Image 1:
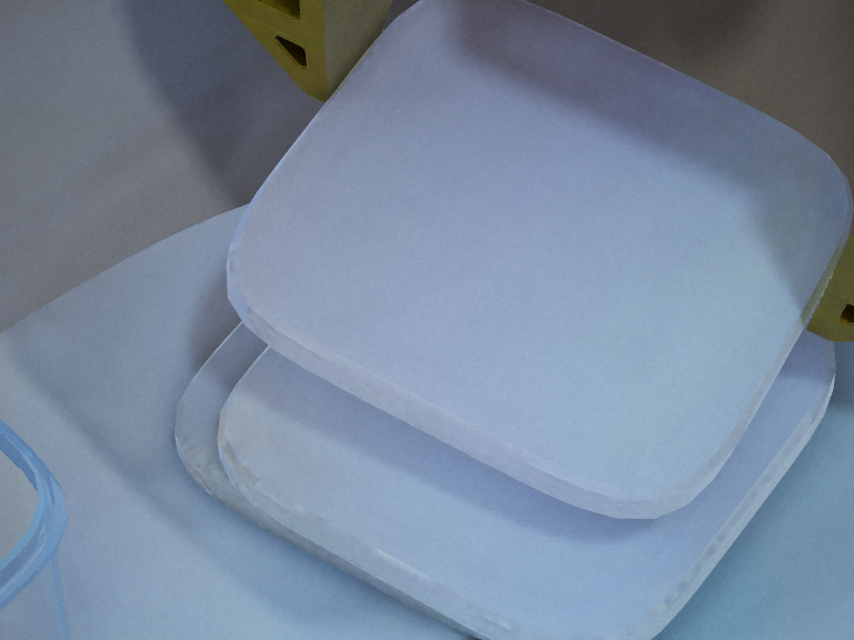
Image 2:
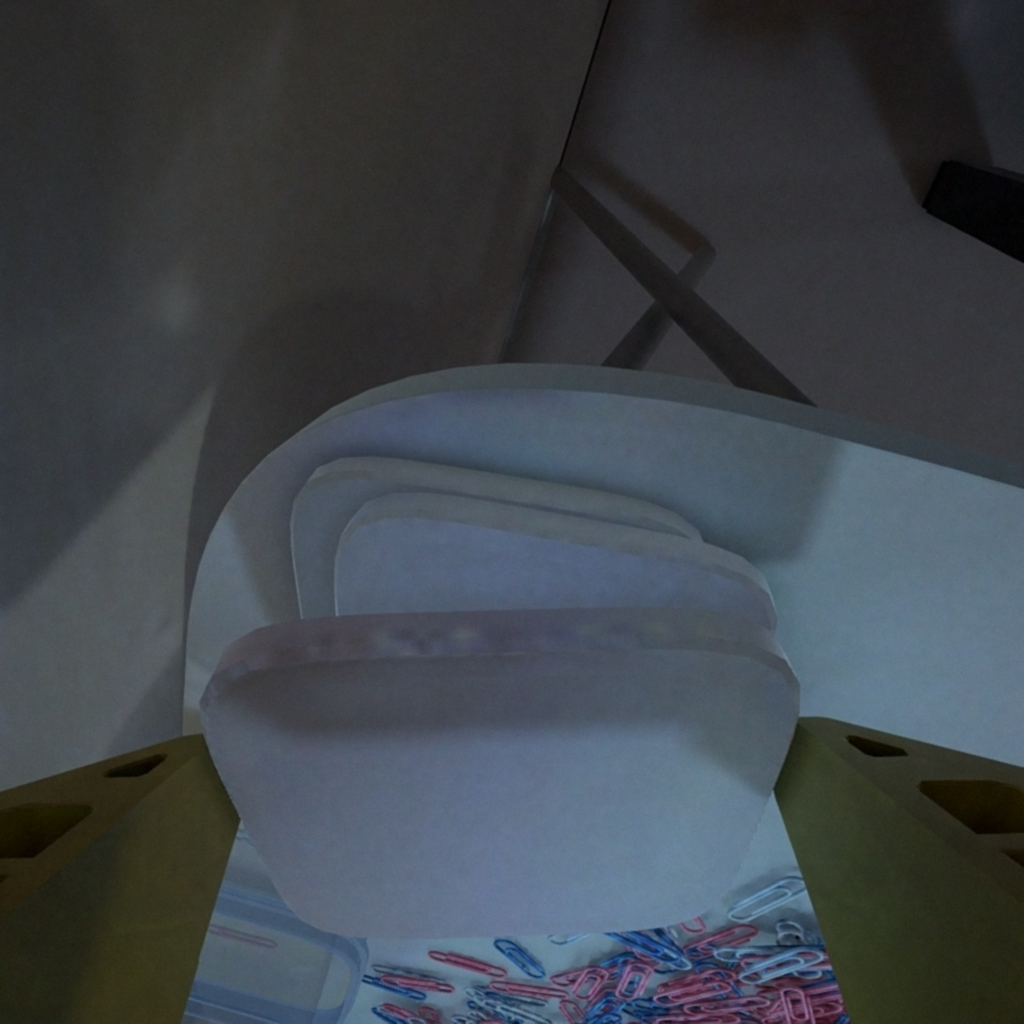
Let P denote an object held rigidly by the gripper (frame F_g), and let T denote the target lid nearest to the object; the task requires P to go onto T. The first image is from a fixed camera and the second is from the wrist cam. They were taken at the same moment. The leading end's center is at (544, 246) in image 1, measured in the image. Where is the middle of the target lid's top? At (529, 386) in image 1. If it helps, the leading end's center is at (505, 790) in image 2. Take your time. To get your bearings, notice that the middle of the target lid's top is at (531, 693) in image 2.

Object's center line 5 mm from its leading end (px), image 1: (550, 226)
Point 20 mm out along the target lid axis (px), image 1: (530, 301)
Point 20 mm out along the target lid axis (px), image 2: (516, 786)
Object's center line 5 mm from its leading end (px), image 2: (505, 821)
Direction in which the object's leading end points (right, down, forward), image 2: [-0.02, -0.58, 0.81]
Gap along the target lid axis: 25.1 mm
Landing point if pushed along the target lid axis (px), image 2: (526, 669)
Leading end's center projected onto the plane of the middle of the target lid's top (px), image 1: (542, 354)
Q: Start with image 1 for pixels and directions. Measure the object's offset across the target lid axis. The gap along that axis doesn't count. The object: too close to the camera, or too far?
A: Too far
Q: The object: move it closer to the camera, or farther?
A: Closer
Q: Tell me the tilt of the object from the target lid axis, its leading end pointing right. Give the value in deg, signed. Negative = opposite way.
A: -9
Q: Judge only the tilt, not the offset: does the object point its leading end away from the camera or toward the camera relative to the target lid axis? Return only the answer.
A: Away
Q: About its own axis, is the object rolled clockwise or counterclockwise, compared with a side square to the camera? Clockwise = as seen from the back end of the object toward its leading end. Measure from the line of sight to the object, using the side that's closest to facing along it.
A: Clockwise
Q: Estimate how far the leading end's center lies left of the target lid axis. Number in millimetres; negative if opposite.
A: -2.1
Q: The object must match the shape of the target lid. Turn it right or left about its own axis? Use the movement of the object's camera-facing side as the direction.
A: Left
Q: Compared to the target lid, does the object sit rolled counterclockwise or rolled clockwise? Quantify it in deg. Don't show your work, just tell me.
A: 7 deg counterclockwise
